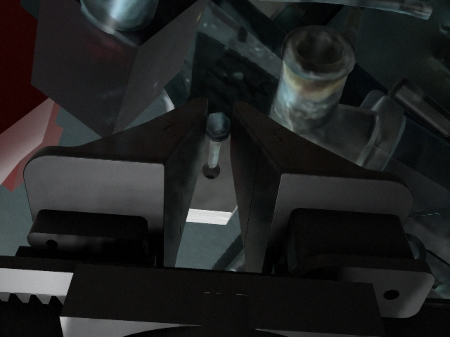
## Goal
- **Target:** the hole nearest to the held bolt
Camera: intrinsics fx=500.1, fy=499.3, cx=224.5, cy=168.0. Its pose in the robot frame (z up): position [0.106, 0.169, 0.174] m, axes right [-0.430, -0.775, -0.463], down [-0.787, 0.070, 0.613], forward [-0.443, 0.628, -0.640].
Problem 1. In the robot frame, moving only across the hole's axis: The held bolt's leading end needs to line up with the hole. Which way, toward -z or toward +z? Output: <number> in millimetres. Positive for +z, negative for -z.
1.4

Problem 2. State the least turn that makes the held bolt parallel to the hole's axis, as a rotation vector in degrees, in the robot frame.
[0, 0, 0]

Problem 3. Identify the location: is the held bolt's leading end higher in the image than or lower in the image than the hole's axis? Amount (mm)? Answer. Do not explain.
Higher, 1.6 mm

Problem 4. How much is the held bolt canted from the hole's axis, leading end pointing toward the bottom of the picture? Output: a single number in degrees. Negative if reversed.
0

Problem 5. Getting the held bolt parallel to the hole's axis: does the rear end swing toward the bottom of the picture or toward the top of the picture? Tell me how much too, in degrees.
0°

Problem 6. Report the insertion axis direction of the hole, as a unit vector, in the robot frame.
[-0.58, 0.67, -0.46]

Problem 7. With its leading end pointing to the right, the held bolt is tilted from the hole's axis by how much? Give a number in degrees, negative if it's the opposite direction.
0

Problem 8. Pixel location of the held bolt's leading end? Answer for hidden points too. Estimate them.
[212, 163]

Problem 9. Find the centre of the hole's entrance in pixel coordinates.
[211, 170]

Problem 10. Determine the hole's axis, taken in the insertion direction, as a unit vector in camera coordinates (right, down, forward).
[-0.06, 0.22, 0.97]

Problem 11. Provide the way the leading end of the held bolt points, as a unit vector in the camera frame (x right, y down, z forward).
[-0.05, 0.23, 0.97]

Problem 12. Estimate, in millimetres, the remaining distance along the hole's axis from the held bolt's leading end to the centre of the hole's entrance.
Hard to tell when looking along the axis: probably 0 to 24 mm. A side view would help.

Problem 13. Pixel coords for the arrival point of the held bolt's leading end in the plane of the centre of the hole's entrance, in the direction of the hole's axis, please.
[212, 166]
